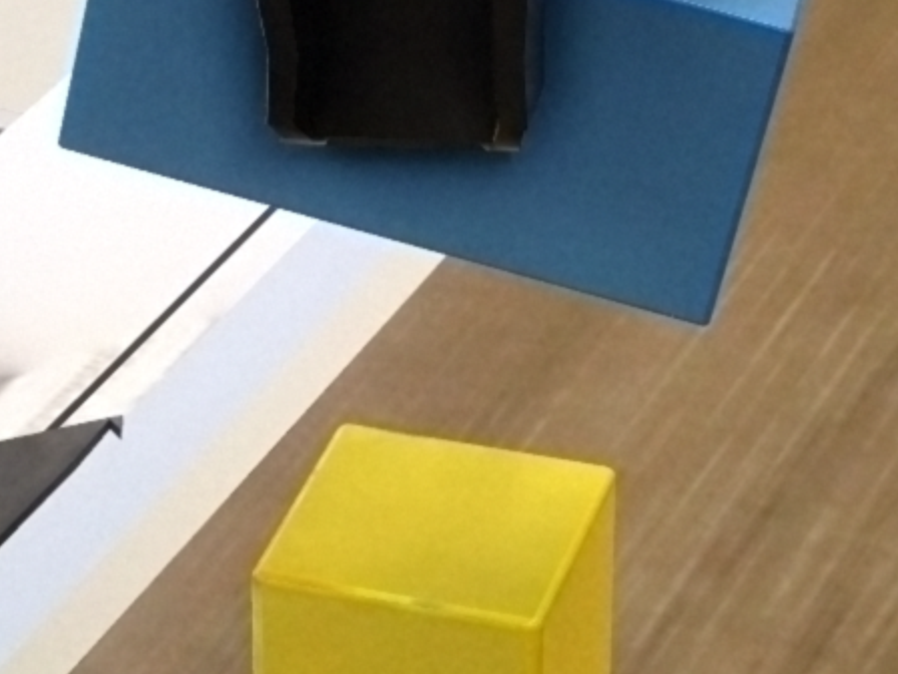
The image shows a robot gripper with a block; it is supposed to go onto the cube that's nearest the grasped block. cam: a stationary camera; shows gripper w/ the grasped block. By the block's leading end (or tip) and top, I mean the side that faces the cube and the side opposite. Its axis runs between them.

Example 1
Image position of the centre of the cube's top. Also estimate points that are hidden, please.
[437, 518]

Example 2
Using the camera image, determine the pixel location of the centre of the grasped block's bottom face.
[409, 171]

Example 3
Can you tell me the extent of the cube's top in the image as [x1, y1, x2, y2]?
[245, 417, 622, 628]

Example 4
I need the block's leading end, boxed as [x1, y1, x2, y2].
[55, 23, 744, 331]

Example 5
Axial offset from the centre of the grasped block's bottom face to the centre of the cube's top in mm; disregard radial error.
39.2 mm

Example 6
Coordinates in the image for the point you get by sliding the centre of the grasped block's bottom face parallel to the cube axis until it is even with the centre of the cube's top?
[409, 521]

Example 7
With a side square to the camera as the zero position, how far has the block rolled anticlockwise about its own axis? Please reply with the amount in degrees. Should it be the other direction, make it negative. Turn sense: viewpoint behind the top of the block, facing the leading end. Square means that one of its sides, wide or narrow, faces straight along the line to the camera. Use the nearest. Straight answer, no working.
-4

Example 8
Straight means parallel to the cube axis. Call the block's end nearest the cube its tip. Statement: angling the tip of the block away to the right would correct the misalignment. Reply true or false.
true

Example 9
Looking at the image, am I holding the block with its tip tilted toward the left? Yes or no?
Yes

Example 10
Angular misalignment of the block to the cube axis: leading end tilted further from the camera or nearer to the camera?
Nearer

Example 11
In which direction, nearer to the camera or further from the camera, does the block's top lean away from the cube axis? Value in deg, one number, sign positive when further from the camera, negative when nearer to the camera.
3

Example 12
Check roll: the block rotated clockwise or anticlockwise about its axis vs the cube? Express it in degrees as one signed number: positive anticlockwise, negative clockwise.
6

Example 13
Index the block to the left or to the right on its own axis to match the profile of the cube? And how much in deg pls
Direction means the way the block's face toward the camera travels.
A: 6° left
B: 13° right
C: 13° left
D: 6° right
A
